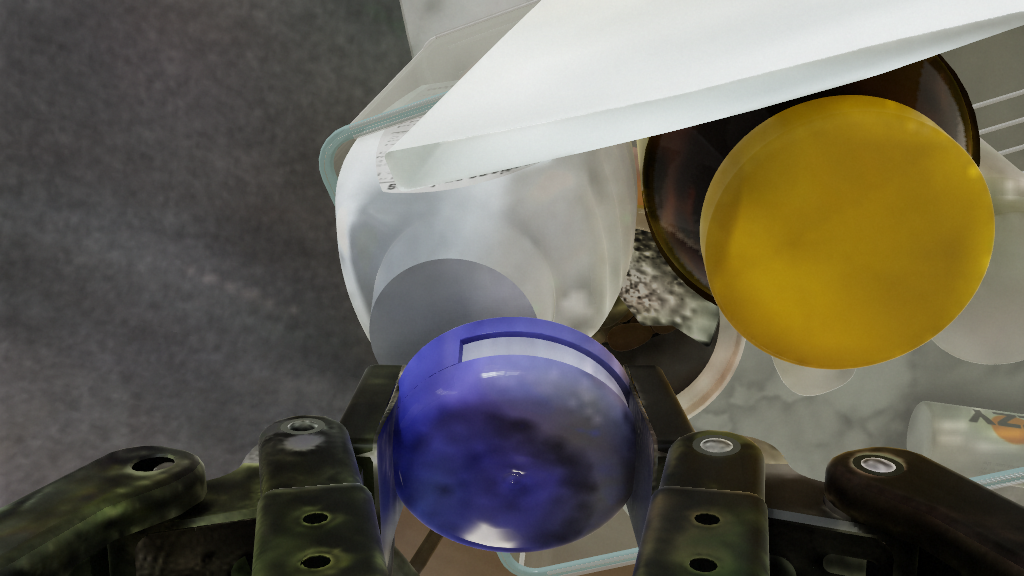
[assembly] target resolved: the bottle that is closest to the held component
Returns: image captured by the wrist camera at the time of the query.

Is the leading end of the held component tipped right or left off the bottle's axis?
left
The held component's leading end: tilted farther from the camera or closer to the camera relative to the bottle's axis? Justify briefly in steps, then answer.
If it were straight, the held component would be seen about 33° from end-on
It's seen about 43° from end-on
Its tail end leans 43 - 33 = 10° farther from the camera, so its leading end points closer to the camera
Final answer: closer
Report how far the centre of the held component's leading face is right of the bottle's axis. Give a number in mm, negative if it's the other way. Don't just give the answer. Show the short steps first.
Leading end at [514, 410], bottle at [453, 337]
Gap along the axis ≈ 11.9 mm
Pushed straight on, it lands at [520, 374]
Its miss has a component of 72.6 px right
Scale that way ≈ 5.65 px/mm
Offset = 72.6 / 5.65 = 12.8 mm
Final answer: +12.8
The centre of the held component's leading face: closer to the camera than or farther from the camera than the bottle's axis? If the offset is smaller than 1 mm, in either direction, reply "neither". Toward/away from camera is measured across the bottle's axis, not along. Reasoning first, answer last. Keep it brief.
Leading end at [514, 410], bottle at [453, 337]
Gap along the axis ≈ 11.9 mm
Pushed straight on, it lands at [520, 374]
Its miss has a component of 21.2 px farther from the camera
Scale that way ≈ 4.88 px/mm
Offset = 21.2 / 4.88 = 4.3 mm
Final answer: farther
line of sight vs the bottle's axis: 30°
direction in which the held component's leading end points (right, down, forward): [0.01, -0.58, 0.81]
